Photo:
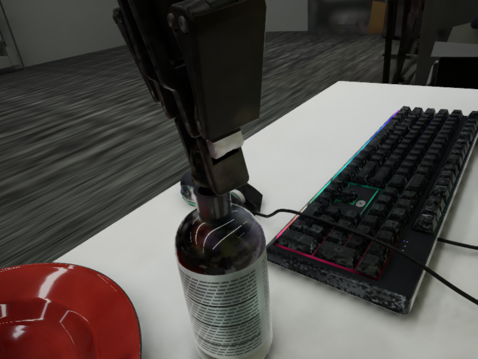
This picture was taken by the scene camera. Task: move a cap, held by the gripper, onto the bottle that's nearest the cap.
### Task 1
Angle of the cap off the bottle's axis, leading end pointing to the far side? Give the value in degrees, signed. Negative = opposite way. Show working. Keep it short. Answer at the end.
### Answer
Leading end at (213, 178)
10 mm back along its center line: (213, 163)
If it were straight, that would be at (211, 163)
The difference has a component of 0.4 px to the far side
At about 0.73 px/mm, that's 0.4 / 0.73 = 0.5 mm
Its tail end leans asin(0.5 / 10) = 3° that way, so its leading end points to the near side
=> -3
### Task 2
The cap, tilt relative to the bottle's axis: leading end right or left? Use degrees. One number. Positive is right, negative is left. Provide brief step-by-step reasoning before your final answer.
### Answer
Leading end at (213, 178)
10 mm back along its center line: (213, 163)
If it were straight, that would be at (211, 163)
The difference has a component of 2.5 px right
At about 1.72 px/mm, that's 2.5 / 1.72 = 1.5 mm
Its tail end leans asin(1.5 / 10) = 9° that way, so its leading end points left
=> -9
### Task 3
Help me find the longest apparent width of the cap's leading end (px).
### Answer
45 px
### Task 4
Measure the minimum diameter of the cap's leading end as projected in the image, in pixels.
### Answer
18 px
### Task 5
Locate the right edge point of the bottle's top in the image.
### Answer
(230, 186)
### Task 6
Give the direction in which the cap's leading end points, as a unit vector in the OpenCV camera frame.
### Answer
[-0.04, 0.92, 0.40]
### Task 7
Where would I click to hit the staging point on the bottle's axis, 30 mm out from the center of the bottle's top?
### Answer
(204, 142)
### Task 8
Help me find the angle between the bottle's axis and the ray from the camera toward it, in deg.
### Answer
61°
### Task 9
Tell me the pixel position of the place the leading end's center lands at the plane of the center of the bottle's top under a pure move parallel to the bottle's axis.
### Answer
(214, 186)
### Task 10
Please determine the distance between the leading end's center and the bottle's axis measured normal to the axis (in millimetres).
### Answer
2.6 mm
